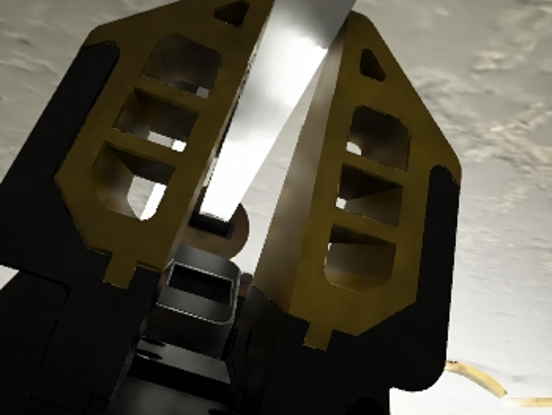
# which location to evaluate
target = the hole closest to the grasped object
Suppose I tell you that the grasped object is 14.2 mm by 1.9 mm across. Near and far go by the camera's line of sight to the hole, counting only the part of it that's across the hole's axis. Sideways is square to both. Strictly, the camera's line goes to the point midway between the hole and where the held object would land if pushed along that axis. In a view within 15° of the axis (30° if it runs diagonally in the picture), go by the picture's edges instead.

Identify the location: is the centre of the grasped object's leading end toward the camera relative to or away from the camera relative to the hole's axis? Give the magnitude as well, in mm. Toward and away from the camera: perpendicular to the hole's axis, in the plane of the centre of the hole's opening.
Away, 1.7 mm
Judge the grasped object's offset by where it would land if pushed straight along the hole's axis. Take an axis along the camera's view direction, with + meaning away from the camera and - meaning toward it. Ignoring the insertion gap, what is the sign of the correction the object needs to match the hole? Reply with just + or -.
-
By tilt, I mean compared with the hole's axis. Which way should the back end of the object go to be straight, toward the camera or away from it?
Away from the camera, by 5.7°.
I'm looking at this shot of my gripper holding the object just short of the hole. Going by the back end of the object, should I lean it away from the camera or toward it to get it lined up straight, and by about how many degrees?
Away from the camera, 5.7°
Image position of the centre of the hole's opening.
[209, 224]
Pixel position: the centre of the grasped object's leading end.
[214, 215]
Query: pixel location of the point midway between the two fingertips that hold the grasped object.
[311, 4]
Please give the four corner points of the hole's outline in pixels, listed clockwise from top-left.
[191, 211], [230, 223], [226, 237], [187, 225]
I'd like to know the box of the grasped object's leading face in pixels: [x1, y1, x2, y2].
[198, 209, 229, 222]
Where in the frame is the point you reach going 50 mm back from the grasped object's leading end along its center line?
[227, 186]
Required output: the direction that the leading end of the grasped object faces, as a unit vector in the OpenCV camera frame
[-0.21, 0.23, 0.95]
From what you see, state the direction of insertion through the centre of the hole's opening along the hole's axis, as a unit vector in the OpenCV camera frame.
[-0.25, 0.32, 0.91]
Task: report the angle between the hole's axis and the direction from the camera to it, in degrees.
19.5°
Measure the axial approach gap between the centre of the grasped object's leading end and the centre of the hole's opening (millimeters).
8.6 mm
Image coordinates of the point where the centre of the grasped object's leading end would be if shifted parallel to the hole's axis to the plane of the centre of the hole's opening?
[211, 221]
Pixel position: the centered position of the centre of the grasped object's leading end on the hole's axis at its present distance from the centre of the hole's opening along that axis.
[211, 218]
